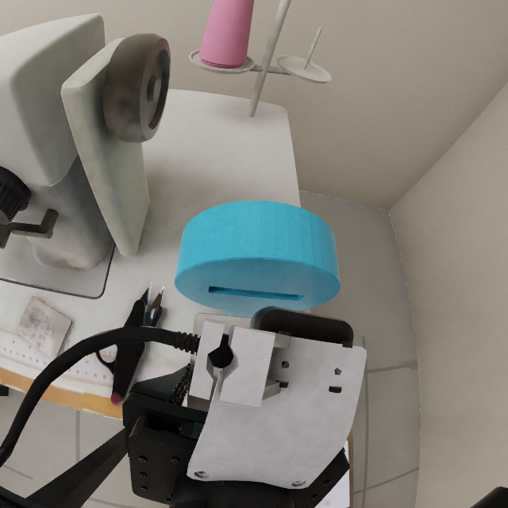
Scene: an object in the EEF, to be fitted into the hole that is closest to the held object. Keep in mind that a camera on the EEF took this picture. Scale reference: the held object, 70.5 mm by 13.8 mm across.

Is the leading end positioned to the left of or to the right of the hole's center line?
Left
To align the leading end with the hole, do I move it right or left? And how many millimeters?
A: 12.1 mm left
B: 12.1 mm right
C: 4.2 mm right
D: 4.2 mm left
B
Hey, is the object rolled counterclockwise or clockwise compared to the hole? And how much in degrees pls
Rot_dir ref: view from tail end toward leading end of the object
Counterclockwise, 2°
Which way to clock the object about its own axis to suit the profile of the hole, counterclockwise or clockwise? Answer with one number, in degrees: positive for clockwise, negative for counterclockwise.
+2
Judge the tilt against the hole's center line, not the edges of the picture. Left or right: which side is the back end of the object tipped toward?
Left
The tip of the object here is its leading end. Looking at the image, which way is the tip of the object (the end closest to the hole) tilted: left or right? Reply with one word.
right
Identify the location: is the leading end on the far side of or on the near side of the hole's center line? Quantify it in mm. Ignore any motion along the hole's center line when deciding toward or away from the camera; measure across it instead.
Can't tell exactly from this view: somewhere between 11.0 mm to the far side and 21.0 mm to the far side. A closer look or another angle would help.
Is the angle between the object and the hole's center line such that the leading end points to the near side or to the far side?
Near side
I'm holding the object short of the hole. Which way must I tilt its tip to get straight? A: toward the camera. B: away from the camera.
B
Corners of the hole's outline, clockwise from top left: (209,286), (305,295), (298,300), (208,292)
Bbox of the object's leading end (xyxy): [196, 311, 284, 320]
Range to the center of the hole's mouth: 19.3 cm
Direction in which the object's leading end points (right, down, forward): [0.07, -0.95, 0.30]
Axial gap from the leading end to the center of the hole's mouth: 13.7 mm
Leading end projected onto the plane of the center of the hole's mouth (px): (240,300)
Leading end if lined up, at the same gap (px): (256,312)
